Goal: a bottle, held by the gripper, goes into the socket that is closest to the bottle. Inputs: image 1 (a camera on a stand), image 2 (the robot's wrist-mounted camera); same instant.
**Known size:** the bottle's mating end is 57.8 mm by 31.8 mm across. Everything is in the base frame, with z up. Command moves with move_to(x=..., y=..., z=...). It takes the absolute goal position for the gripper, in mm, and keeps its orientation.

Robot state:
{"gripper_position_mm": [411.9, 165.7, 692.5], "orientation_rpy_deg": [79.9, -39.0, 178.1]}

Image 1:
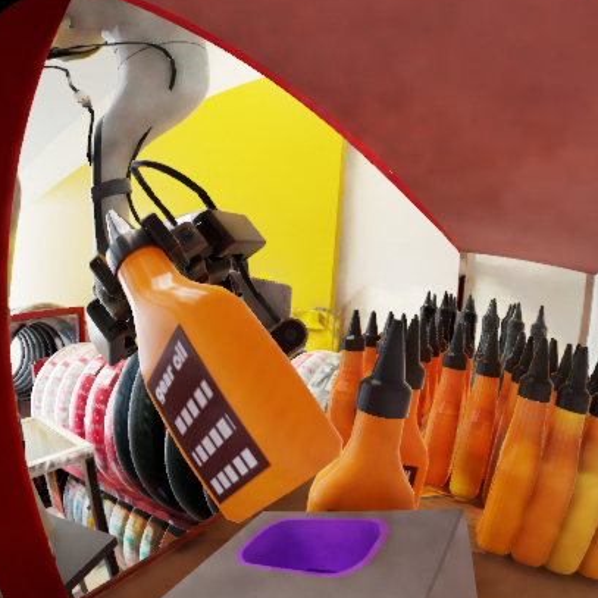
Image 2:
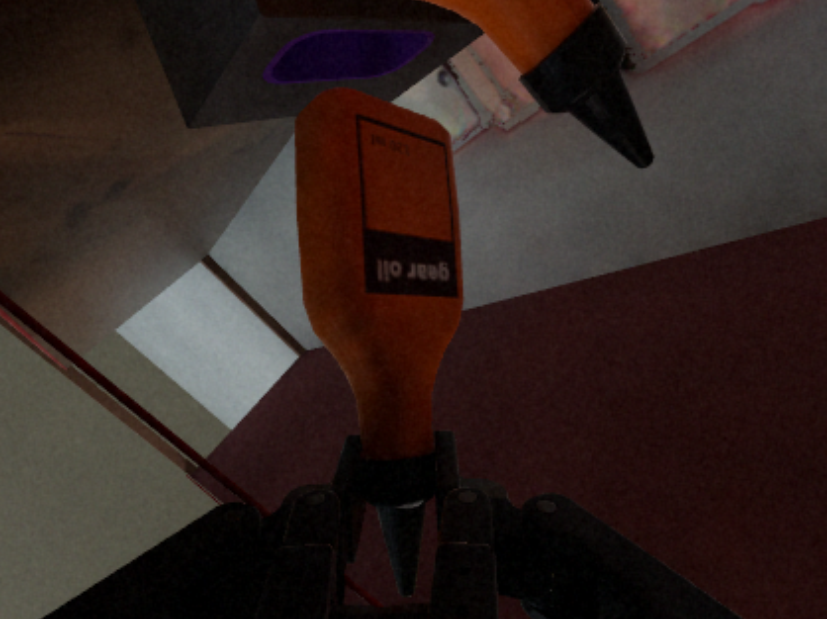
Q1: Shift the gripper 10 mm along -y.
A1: move_to(x=411.9, y=155.7, z=692.5)

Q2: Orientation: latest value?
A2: [79.9, -39.0, 178.1]
